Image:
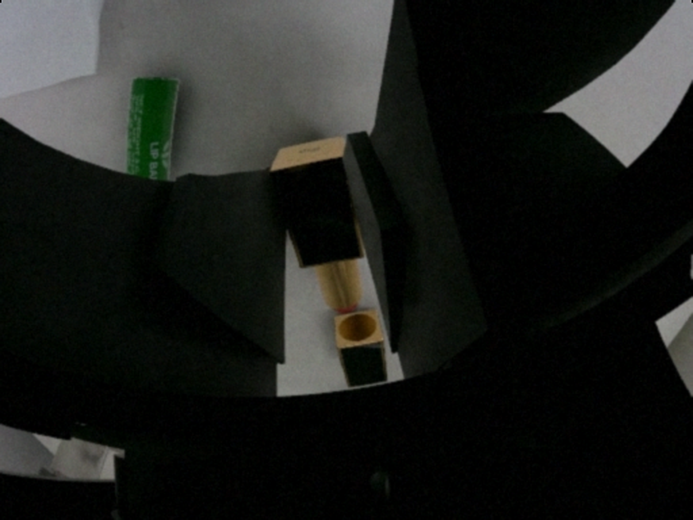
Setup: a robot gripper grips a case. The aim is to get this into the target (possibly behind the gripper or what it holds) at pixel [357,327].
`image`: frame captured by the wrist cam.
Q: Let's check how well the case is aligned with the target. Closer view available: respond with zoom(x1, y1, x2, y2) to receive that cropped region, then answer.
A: zoom(220, 120, 490, 390)
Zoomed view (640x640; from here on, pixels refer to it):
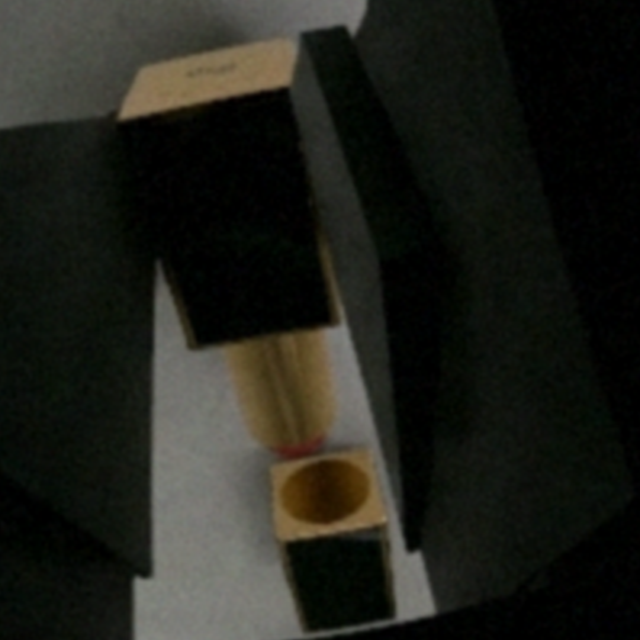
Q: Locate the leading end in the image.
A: (295,432)
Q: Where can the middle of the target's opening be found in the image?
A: (324,490)
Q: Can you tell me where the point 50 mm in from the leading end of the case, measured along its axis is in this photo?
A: (238,190)
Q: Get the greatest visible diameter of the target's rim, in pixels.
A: 91 px
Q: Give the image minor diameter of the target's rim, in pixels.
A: 64 px
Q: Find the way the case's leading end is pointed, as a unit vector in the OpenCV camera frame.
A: [0.16, 0.77, 0.61]
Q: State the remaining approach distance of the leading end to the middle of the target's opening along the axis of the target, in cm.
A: 2.3 cm
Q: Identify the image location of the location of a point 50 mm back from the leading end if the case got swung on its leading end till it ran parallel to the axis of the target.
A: (242,176)
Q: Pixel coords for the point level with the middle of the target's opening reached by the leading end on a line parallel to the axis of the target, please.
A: (313,515)
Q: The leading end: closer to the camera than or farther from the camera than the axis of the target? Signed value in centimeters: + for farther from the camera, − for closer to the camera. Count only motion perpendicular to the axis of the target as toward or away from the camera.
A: -0.6
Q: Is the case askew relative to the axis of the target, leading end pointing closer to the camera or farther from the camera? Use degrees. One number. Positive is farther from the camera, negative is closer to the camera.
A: 6
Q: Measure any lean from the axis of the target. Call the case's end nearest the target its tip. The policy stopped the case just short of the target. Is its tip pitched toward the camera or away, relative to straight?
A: Its tip is pitched away from the camera.
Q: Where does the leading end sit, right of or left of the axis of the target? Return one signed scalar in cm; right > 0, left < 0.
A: -0.3
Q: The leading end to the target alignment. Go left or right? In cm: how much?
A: Right, 0.3 cm
